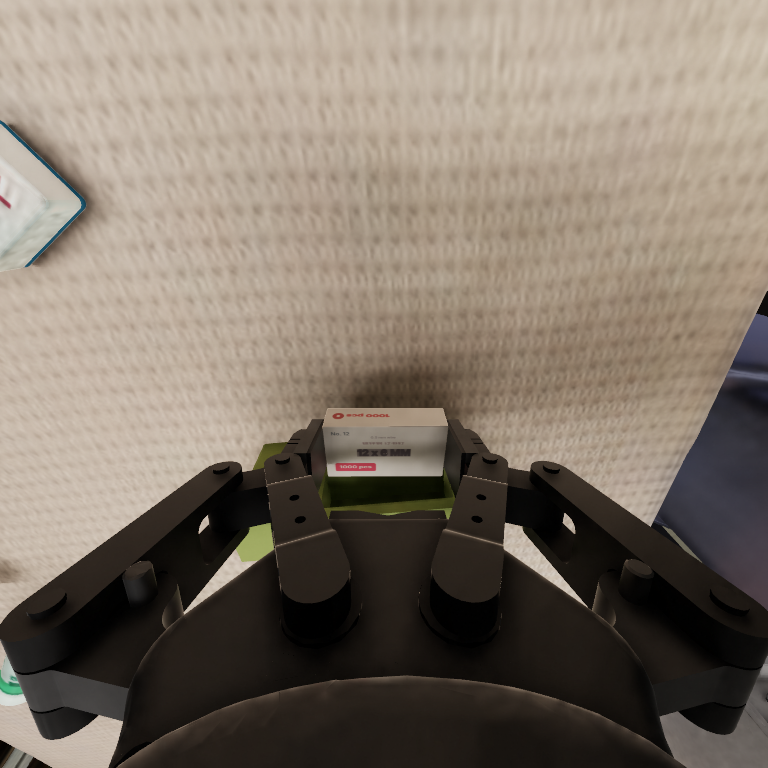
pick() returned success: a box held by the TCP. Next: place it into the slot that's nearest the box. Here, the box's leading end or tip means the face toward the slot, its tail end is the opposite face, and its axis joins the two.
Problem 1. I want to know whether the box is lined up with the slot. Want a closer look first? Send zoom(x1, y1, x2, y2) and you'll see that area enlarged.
zoom(210, 310, 490, 590)
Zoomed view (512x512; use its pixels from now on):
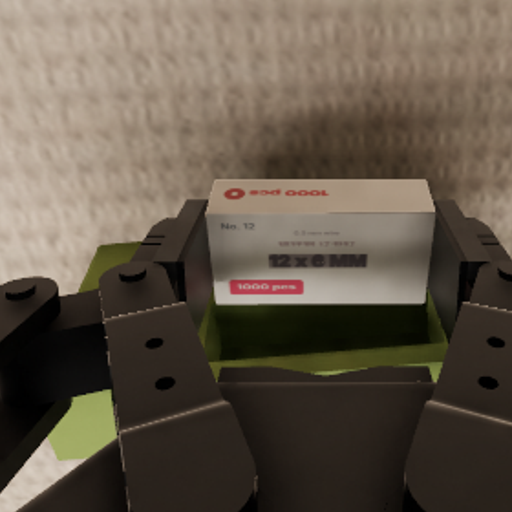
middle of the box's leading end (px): (320, 284)
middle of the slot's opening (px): (321, 321)
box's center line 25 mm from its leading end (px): (320, 211)
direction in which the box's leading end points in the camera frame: [0.00, 0.87, 0.49]
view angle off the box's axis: 47°
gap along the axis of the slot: 3.2 mm
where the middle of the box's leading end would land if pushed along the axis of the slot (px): (320, 293)
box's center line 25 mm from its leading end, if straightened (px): (313, 210)
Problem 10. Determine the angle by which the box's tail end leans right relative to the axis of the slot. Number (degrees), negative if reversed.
+4
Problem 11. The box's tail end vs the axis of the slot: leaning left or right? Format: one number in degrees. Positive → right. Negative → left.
+4
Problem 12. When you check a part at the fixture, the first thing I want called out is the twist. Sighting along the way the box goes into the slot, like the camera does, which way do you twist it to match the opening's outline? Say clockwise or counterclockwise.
counterclockwise
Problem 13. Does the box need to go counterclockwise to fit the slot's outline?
Yes
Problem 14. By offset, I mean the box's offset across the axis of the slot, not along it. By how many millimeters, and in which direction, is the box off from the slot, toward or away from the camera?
10.2 mm away from the camera
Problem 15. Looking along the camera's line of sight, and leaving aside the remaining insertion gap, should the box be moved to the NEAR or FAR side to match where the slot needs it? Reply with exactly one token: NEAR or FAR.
NEAR
